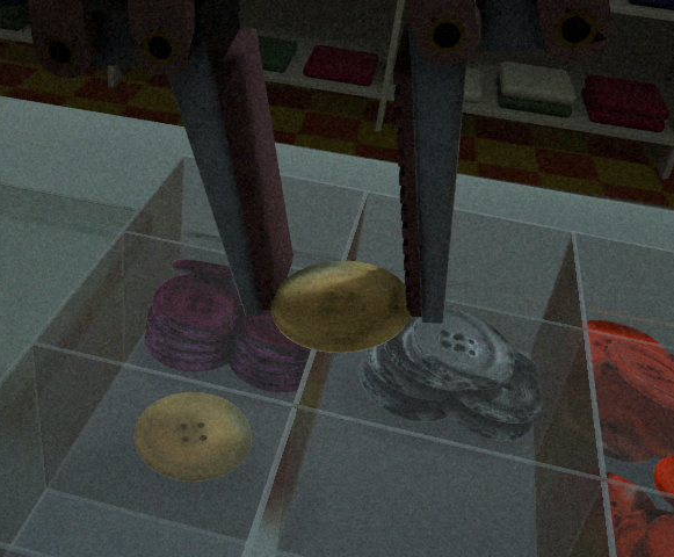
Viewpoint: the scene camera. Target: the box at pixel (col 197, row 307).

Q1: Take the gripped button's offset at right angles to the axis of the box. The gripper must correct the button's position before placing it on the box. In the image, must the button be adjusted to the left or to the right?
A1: To the left
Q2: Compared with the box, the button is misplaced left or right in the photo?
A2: Right
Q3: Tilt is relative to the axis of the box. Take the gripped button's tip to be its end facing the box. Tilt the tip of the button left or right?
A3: Left
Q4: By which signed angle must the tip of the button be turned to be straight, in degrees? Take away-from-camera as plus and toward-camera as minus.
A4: -1.7°
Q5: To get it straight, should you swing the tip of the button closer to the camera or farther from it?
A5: closer
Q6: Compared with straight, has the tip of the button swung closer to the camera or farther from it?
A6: farther
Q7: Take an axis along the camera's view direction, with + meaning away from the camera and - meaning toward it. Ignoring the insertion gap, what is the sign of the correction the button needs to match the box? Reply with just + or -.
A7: +
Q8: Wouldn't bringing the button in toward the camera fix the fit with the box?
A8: No
